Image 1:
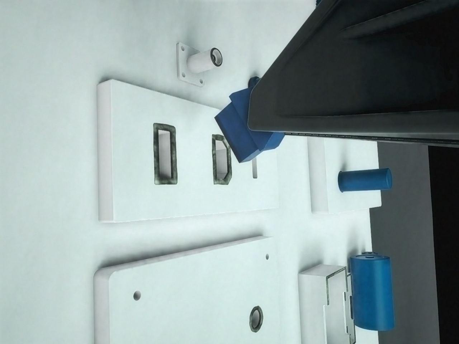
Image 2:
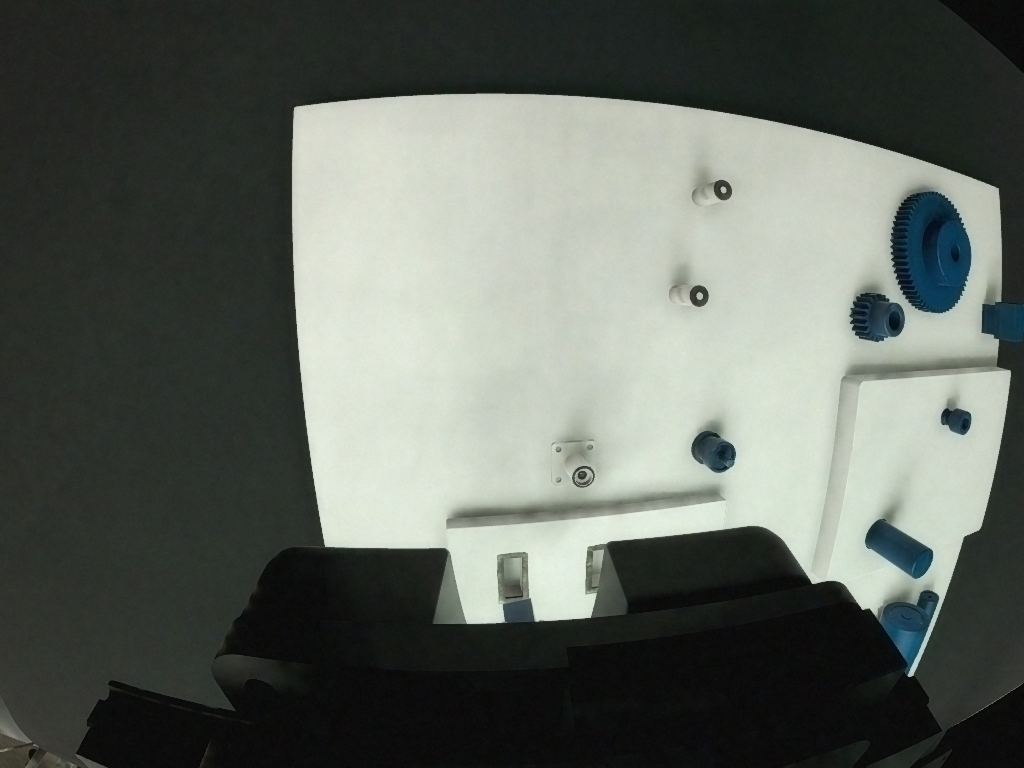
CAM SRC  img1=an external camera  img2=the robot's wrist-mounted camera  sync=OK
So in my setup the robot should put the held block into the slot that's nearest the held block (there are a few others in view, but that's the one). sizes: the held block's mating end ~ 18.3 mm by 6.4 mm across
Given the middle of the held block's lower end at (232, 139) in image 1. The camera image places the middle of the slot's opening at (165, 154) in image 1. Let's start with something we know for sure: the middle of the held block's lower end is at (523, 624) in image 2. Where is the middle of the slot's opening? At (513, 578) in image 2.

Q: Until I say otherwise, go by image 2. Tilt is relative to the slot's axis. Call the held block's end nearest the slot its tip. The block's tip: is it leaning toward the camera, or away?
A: away
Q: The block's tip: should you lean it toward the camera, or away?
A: toward
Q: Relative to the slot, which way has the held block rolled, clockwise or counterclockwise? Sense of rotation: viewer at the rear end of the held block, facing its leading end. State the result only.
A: Counterclockwise
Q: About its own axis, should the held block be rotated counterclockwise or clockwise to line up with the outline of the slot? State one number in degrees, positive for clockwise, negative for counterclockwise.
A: 10
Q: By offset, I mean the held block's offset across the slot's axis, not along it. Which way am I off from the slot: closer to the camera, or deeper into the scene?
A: Closer to the camera.
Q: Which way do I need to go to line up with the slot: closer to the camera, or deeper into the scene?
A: Deeper into the scene.
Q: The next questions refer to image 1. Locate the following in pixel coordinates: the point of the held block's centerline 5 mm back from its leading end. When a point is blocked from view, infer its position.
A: (241, 131)
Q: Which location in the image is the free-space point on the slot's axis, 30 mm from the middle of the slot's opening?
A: (226, 144)
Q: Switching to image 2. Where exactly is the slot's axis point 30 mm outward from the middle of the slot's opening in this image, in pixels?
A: (523, 623)
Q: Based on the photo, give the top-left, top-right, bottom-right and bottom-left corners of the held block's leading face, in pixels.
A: (508, 601), (526, 597), (538, 646), (520, 650)
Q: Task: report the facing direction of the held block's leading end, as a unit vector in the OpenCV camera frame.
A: [0.01, 0.23, 0.97]
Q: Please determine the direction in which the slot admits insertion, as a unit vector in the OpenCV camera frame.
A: [-0.12, -0.19, 0.98]
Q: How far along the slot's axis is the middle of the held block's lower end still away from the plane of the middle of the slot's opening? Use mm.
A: 32.6 mm
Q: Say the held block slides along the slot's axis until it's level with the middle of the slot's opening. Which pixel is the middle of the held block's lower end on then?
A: (512, 575)
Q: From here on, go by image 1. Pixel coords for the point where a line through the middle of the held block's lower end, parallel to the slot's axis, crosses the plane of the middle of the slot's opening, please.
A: (164, 150)
